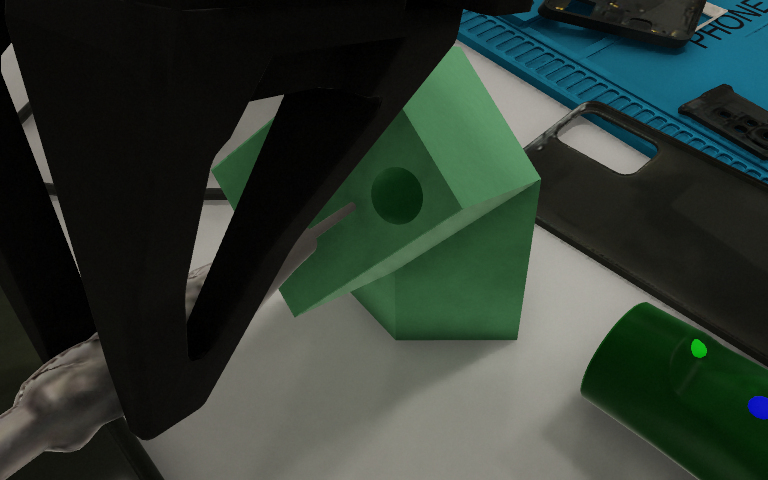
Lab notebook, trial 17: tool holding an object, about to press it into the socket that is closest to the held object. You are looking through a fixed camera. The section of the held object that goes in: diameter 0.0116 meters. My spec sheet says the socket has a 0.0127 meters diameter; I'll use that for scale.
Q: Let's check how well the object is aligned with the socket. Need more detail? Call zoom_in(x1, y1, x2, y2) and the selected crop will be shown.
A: zoom_in(270, 130, 480, 340)
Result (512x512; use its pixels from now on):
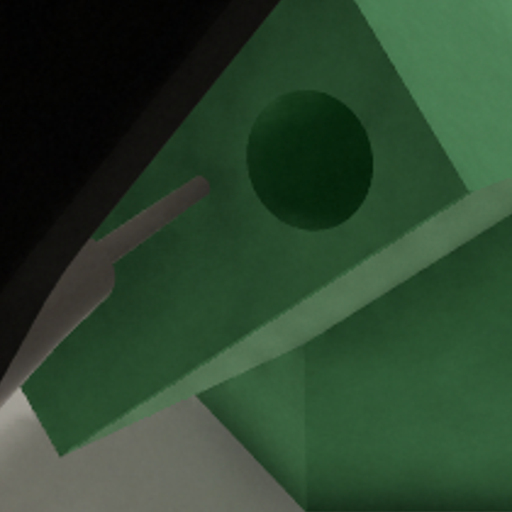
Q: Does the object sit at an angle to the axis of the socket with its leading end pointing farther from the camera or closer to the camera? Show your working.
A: Leading end at (201, 186)
20 mm back along its center line: (69, 276)
If it were straight, that would be at (80, 220)
The difference has a component of 31.5 px farther from the camera
At about 9.79 px/mm, that's 31.5 / 9.79 = 3.2 mm
Its back end leans asin(3.2 / 20) = 9° that way, so its leading end points closer to the camera
Final answer: Closer
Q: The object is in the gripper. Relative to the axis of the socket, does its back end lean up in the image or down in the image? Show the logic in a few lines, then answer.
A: Leading end at (201, 186)
20 mm back along its center line: (69, 276)
If it were straight, that would be at (80, 220)
The difference has a component of 51.0 px down in the image
At about 11.94 px/mm, that's 51.0 / 11.94 = 4.3 mm
Its back end leans asin(4.3 / 20) = 12° that way, so its leading end points up in the image
Final answer: Down
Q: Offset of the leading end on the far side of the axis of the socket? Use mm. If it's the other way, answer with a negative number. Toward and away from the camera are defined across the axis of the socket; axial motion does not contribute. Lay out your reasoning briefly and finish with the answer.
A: Leading end at (201, 186), socket at (308, 160)
Gap along the axis ≈ 1.1 mm
Pushed straight in, it lands at (206, 184)
Its miss has a component of 104.5 px farther from the camera
Scale that way ≈ 9.56 px/mm
Offset = 104.5 / 9.56 = 10.9 mm
Final answer: 10.9
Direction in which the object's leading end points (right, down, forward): [0.53, -0.41, 0.74]
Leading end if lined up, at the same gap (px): (303, 162)
